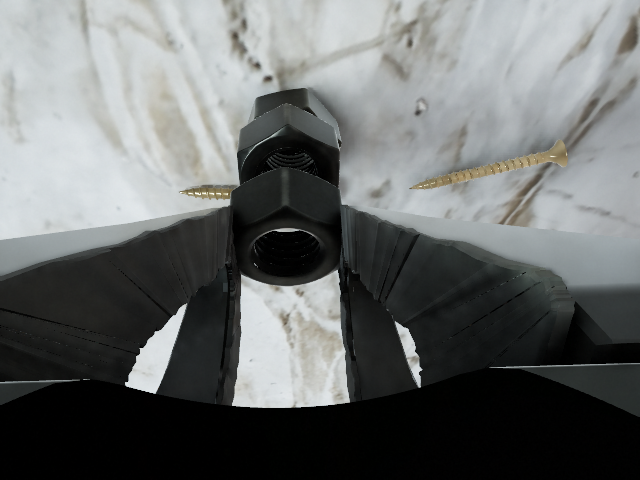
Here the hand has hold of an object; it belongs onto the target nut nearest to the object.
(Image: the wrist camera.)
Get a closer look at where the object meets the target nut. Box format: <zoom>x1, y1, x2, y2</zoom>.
<zoom>200, 70, 440, 310</zoom>
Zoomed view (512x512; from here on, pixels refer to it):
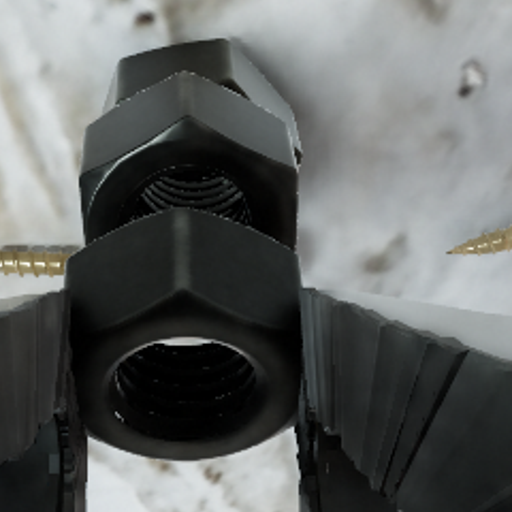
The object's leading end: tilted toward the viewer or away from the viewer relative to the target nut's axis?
toward
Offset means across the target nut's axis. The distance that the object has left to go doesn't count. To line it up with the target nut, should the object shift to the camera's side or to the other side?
the camera's side
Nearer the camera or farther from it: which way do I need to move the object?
Nearer the camera.
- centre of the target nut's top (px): [191, 234]
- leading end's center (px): [184, 294]
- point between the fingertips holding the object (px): [185, 359]
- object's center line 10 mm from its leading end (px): [186, 376]
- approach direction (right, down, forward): [-0.08, -0.64, 0.76]
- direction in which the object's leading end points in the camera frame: [-0.06, -0.76, 0.64]
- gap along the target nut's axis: 6.3 mm
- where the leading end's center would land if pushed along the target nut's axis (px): [183, 257]
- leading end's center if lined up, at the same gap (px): [193, 271]
